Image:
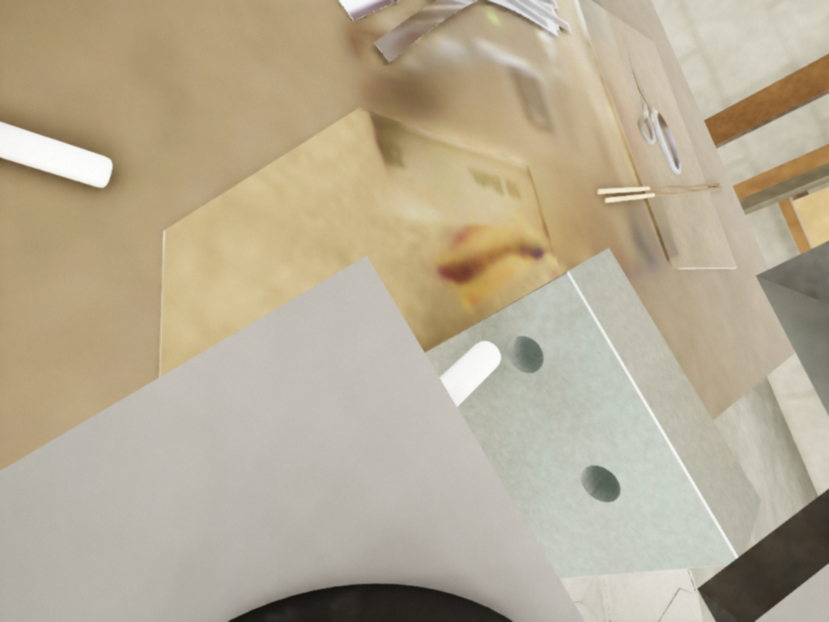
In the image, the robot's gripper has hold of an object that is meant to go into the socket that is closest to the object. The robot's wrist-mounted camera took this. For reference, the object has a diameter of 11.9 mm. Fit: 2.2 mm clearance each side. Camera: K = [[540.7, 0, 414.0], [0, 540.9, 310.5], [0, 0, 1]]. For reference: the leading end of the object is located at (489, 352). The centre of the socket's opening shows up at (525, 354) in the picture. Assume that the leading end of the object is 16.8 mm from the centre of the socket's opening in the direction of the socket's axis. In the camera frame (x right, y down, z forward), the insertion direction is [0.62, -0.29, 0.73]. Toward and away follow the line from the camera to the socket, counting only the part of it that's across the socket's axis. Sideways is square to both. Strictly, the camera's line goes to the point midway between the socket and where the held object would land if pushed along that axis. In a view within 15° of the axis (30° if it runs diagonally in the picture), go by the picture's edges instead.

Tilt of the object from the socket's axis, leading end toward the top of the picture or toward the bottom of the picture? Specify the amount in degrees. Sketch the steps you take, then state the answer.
Leading end at (489, 352)
20 mm back along its center line: (462, 378)
If it were straight, that would be at (461, 371)
The difference has a component of 6.6 px toward the bottom of the picture
At about 2.74 px/mm, that's 6.6 / 2.74 = 2.4 mm
Its tail end leans asin(2.4 / 20) = 7° that way, so its leading end points toward the top of the picture
=> 7 degrees up

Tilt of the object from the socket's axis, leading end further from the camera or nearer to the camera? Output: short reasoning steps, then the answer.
If it were straight, the object would be seen about 39° from end-on
It's seen about 43° from end-on
Its tail end leans 43 - 39 = 4° further from the camera, so its leading end points nearer to the camera
=> nearer
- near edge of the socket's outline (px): (539, 345)
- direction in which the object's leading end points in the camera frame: [0.59, -0.42, 0.69]
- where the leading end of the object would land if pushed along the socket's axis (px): (510, 338)
